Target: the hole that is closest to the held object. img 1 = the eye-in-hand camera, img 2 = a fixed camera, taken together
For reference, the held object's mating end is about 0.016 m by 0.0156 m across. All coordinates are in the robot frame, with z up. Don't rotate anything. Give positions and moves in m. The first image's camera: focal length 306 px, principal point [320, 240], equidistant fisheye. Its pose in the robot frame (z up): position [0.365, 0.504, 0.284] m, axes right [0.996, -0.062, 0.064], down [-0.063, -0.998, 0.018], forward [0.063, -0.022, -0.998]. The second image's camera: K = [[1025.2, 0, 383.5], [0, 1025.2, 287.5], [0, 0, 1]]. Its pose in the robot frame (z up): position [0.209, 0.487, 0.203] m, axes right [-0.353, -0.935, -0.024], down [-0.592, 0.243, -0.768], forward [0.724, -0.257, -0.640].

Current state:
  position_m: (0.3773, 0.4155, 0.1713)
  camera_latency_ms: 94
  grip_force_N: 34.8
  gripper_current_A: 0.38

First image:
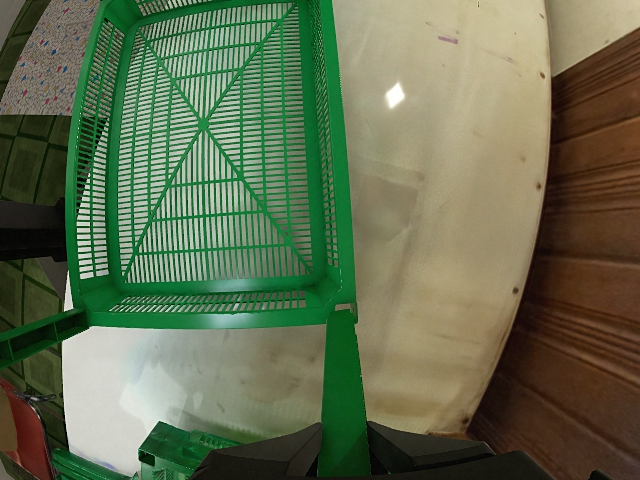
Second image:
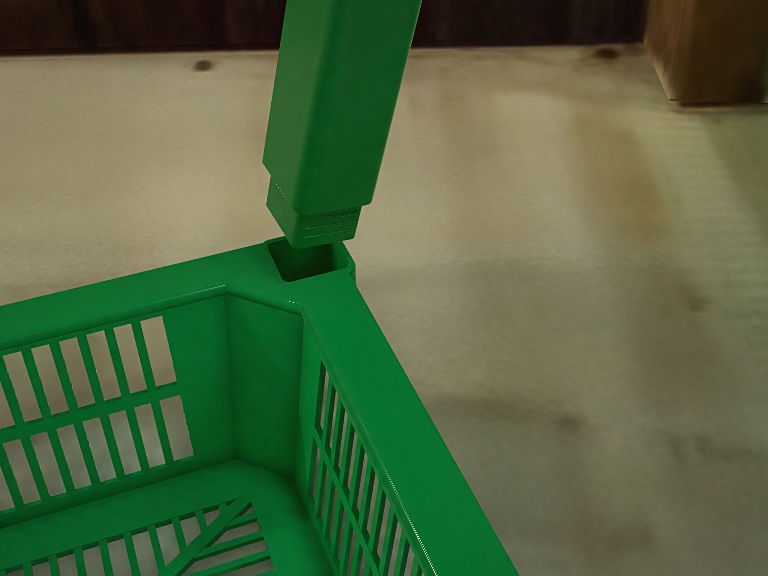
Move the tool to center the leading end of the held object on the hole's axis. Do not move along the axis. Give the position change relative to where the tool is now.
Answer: (0.0054, 0.0002, 0.0000)
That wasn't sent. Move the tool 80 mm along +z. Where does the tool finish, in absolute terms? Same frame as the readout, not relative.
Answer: (0.3773, 0.4155, 0.2513)
